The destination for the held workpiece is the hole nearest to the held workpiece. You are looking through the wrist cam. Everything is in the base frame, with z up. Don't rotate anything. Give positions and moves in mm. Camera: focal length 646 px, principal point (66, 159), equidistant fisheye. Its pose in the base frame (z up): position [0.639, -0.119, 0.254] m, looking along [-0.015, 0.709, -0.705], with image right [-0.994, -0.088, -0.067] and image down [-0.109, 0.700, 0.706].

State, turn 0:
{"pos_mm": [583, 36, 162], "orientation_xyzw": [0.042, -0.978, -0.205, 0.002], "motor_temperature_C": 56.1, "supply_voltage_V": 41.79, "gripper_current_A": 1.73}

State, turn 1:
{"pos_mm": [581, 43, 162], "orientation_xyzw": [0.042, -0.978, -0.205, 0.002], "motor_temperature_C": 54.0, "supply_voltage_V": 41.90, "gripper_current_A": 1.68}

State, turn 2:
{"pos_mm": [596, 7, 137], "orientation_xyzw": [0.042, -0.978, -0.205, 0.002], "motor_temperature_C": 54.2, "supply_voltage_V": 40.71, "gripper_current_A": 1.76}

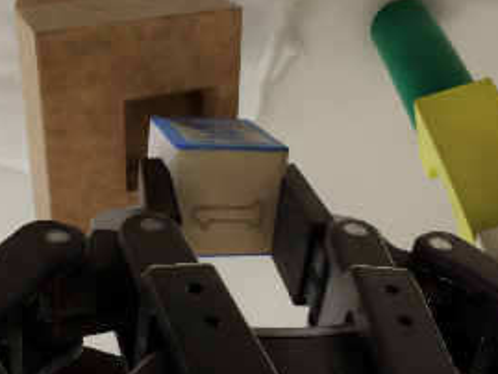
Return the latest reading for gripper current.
1.76 A
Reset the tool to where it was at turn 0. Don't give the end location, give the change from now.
[-13, 29, 25]
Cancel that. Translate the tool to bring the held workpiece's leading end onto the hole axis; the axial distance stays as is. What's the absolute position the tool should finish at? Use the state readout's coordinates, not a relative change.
[597, 5, 137]
